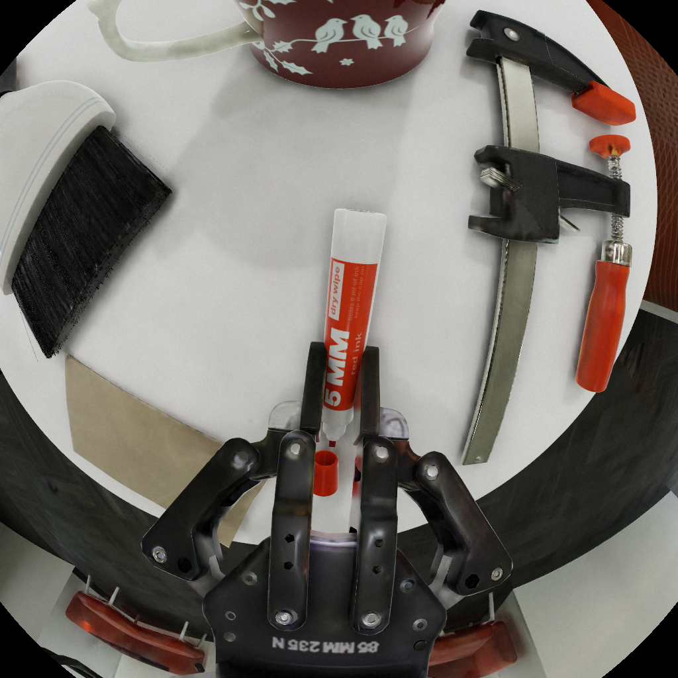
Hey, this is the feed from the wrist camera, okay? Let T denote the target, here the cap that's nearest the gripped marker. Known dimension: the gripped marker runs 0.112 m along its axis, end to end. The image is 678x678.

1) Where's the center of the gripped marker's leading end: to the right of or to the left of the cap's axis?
right
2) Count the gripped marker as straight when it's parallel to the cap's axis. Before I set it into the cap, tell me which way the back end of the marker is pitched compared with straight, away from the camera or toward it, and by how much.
Toward the camera by 7.6°
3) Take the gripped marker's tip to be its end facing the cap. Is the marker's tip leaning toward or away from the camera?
It's leaning away from the camera.
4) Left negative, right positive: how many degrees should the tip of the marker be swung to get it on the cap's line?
1.6°
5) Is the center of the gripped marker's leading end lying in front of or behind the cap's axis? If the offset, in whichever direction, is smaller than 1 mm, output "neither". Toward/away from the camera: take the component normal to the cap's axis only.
in front
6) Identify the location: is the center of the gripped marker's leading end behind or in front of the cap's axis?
in front
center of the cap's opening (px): (325, 458)
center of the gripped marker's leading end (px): (332, 444)
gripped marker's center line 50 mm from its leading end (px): (342, 364)
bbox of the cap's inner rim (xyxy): [314, 451, 335, 465]
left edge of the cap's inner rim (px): (314, 457)
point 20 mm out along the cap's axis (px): (326, 430)
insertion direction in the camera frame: [-0.08, 0.94, 0.34]
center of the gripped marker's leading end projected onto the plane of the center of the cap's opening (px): (330, 463)
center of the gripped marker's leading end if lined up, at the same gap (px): (326, 440)
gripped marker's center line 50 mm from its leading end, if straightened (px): (339, 357)
